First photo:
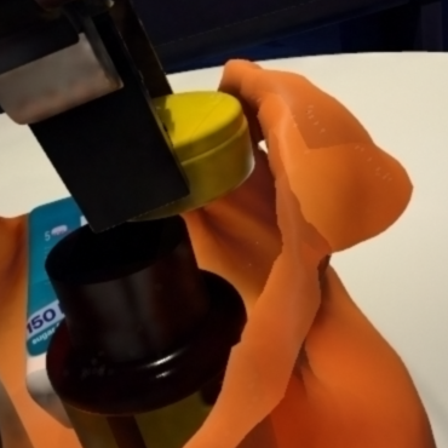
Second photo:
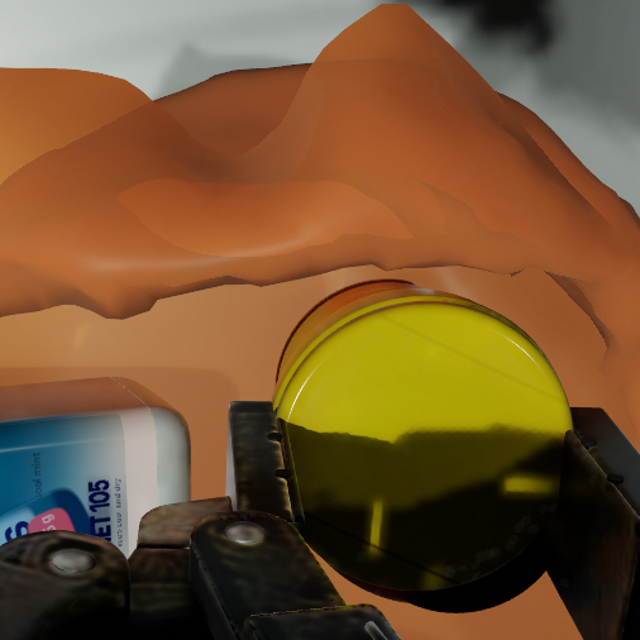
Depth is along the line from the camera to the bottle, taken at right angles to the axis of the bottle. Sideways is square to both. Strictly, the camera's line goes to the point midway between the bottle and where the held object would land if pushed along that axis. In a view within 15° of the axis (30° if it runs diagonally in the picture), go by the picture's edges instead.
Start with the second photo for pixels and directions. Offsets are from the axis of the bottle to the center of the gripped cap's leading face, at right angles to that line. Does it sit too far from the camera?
No.
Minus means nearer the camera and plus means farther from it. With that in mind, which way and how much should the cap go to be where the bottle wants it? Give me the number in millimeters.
+18.4 mm
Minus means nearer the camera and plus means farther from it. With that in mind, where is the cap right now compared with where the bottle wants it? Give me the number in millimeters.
-18.4 mm
